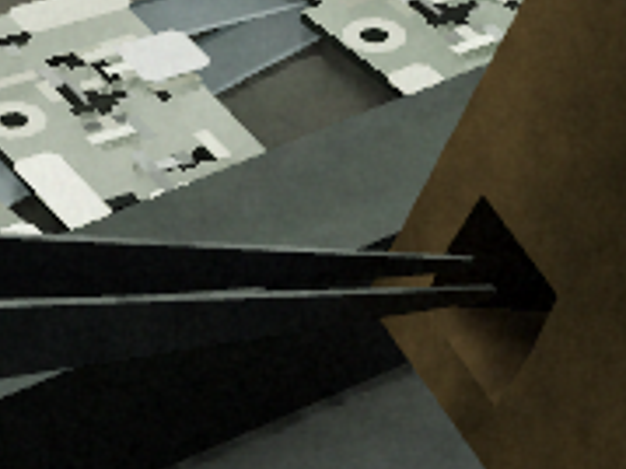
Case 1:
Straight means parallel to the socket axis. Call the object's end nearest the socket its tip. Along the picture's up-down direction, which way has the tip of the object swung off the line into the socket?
Upward

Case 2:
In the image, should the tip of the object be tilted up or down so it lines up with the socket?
down

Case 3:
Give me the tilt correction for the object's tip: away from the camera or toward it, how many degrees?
Away from the camera, 4°

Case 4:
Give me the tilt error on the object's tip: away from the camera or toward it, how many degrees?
Toward the camera, 4°

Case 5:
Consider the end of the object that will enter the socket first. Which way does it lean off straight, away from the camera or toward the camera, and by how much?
Toward the camera, 4°

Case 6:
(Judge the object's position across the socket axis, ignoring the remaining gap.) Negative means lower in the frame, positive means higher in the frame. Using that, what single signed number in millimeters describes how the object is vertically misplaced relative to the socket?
+1 mm
